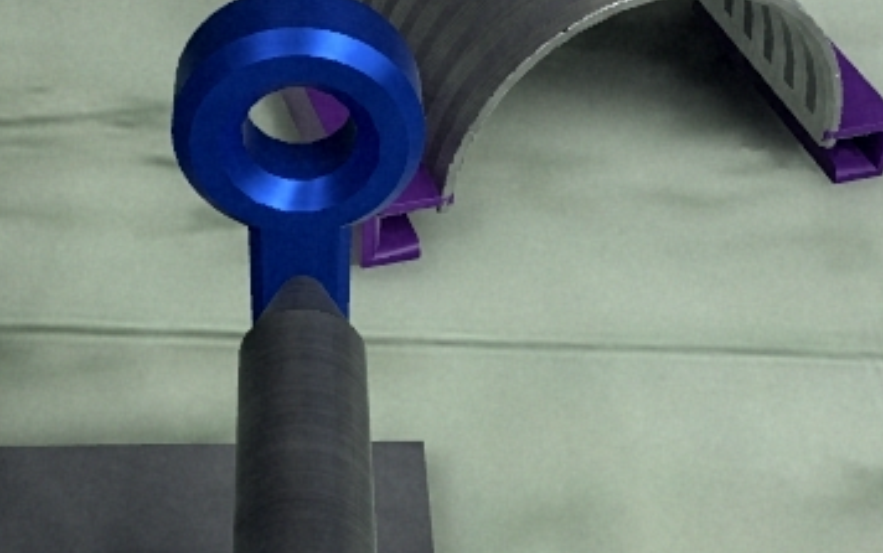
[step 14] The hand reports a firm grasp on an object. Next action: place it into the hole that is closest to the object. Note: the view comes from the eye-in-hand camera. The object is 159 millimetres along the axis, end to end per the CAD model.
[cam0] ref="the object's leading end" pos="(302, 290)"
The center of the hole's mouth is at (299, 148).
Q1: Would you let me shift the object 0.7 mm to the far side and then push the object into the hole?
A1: Yes. It's already straight, so go ahead.

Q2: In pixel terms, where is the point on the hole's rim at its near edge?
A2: (298, 84)

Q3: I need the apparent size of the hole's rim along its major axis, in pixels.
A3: 150 px

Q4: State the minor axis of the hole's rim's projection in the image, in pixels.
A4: 120 px

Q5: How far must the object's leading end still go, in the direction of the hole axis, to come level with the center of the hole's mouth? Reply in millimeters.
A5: 23.7 mm

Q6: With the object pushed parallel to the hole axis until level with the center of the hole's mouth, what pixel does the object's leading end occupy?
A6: (299, 143)

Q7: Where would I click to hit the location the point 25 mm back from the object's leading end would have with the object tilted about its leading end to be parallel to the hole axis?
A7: (306, 483)
